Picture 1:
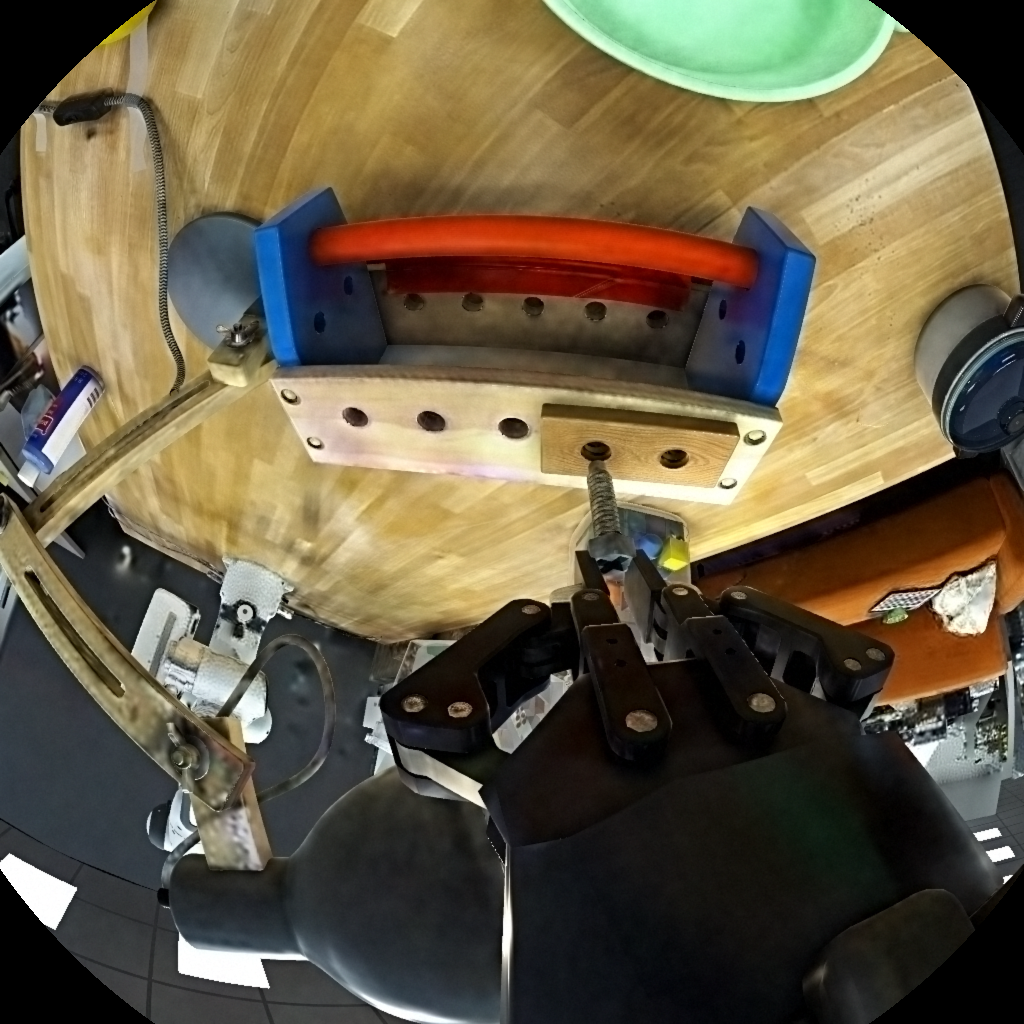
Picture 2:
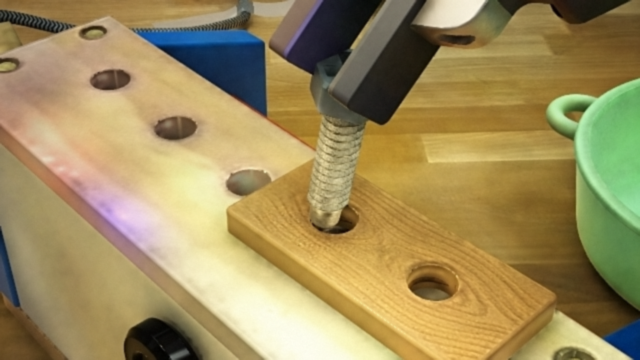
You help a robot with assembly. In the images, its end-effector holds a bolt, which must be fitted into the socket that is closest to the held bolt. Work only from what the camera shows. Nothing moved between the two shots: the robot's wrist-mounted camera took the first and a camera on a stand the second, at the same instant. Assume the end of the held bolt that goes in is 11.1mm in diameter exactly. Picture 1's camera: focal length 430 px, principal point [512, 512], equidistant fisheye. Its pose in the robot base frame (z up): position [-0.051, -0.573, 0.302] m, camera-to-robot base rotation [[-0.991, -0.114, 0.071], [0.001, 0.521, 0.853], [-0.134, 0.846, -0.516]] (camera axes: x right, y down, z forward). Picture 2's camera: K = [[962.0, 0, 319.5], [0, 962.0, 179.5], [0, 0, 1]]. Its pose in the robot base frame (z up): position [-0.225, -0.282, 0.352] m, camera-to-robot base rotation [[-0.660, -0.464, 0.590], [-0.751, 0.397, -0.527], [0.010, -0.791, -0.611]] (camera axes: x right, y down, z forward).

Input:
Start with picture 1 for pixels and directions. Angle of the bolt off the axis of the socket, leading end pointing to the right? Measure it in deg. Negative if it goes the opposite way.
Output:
-8
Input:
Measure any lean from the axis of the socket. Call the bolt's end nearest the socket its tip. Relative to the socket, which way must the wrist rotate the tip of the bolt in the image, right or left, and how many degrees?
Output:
Right, 8 degrees
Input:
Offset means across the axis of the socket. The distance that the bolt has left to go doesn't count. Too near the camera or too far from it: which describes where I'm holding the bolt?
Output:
Too far from it.
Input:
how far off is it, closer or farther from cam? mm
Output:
farther, 5.3 mm
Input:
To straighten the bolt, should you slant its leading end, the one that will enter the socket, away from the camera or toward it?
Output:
toward
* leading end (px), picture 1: [597, 465]
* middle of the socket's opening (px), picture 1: [596, 452]
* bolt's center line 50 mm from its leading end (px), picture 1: [611, 563]
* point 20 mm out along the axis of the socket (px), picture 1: [595, 488]
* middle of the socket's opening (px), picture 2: [334, 217]
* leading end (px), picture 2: [323, 218]
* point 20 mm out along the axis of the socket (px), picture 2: [335, 161]
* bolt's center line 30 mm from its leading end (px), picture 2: [340, 135]
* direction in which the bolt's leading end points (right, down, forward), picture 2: [-0.14, 0.74, 0.66]
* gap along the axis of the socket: 0.33 cm
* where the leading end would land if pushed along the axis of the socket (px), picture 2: [323, 227]
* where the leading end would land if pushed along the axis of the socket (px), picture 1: [597, 459]
